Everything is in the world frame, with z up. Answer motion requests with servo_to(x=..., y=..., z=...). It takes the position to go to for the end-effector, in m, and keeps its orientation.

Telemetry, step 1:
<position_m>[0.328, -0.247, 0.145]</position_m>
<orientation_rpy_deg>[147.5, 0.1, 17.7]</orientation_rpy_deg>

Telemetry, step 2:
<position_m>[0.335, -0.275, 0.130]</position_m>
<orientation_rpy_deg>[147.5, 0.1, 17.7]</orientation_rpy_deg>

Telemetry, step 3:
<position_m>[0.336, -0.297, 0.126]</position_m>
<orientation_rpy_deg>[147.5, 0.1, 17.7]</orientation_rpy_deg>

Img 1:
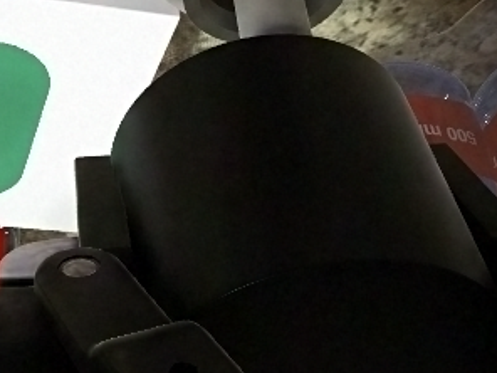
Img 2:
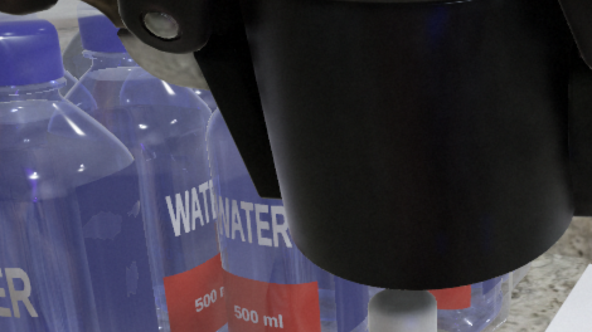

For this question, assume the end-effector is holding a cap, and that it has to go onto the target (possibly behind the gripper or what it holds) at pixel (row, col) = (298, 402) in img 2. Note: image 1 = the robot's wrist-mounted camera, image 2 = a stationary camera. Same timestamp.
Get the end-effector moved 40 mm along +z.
servo_to(x=0.336, y=-0.297, z=0.166)

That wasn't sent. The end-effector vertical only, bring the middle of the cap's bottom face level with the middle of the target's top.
servo_to(x=0.336, y=-0.297, z=0.112)

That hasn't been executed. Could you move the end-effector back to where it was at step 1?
servo_to(x=0.328, y=-0.247, z=0.145)
